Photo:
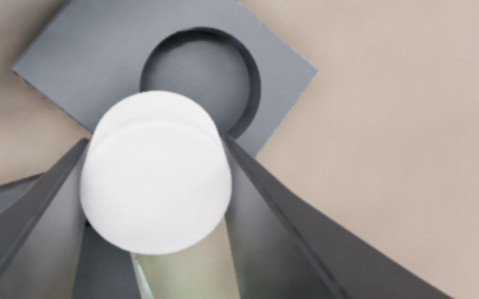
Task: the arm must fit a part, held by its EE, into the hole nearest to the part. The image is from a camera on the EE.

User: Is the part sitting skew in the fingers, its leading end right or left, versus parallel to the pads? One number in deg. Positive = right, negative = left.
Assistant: 0

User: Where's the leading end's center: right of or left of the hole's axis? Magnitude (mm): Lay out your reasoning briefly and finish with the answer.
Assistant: Leading end at (156, 150), hole at (201, 88)
Gap along the axis ≈ 7.8 mm
Pushed straight in, it lands at (154, 144)
Its miss has a component of 47.0 px left
Scale that way ≈ 2.98 px/mm
Offset = 47.0 / 2.98 = 15.8 mm
=> Left, 15.8 mm

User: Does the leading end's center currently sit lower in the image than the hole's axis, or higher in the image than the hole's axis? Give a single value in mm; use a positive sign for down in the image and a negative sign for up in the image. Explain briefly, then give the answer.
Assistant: Leading end at (156, 150), hole at (201, 88)
Gap along the axis ≈ 7.8 mm
Pushed straight in, it lands at (154, 144)
Its miss has a component of 55.3 px down in the image
Scale that way ≈ 3.04 px/mm
Offset = 55.3 / 3.04 = 18.2 mm
=> +18.2

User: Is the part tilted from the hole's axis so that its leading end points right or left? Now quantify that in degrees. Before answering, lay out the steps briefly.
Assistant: Leading end at (156, 150)
10 mm back along its center line: (156, 170)
If it were straight, that would be at (158, 160)
The difference has a component of 2.2 px left
At about 3.6 px/mm, that's 2.2 / 3.6 = 0.6 mm
Its back end leans asin(0.6 / 10) = 3° that way, so its leading end points right
=> Right, 3°

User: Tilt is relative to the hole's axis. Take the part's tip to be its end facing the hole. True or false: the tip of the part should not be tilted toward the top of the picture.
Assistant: True

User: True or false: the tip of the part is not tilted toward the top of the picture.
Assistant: False
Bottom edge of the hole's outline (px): (202, 151)
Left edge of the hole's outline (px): (139, 89)
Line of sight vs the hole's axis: 12°
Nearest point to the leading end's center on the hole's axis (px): (206, 90)
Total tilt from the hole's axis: 16°
